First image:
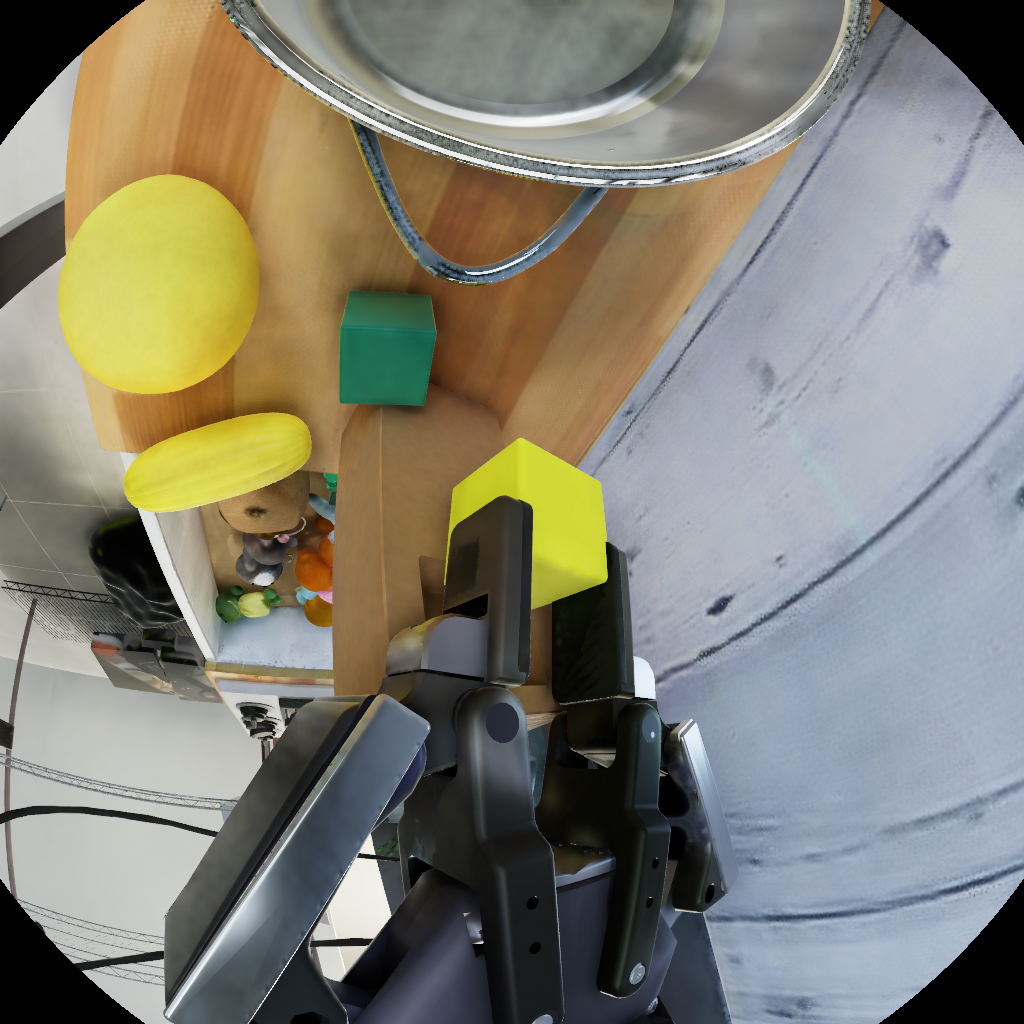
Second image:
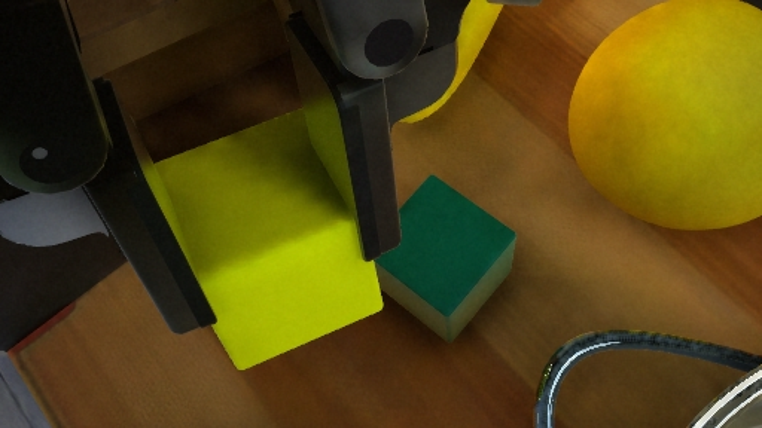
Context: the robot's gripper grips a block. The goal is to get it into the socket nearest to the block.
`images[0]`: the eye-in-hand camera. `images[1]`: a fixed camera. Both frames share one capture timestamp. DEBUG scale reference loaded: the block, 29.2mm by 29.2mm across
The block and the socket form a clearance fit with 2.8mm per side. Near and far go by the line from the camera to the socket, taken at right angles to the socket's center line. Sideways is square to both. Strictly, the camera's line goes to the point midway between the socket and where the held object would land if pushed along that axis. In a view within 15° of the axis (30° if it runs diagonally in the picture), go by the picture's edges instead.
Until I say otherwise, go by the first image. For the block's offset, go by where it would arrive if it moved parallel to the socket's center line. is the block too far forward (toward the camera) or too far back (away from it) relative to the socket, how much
too far back, 13.8 mm

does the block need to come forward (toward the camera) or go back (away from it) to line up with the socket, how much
forward, 13.8 mm

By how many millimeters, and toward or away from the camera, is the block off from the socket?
13.8 mm away from the camera.

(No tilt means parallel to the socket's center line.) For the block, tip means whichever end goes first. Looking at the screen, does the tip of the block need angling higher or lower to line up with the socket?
Lower

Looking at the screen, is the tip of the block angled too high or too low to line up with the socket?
Too high

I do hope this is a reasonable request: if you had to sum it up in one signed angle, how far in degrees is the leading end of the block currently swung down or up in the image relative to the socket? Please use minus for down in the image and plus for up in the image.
+11°

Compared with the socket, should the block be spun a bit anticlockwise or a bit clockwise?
anticlockwise

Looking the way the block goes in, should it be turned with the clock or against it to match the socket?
Against it

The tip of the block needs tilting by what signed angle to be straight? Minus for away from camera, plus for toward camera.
+8°

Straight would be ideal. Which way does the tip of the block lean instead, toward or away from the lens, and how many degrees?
Away from the lens, 8°

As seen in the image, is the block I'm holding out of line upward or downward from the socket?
upward

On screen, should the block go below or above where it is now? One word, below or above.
below

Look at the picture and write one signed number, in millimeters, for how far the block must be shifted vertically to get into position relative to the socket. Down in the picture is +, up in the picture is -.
+13.5 mm
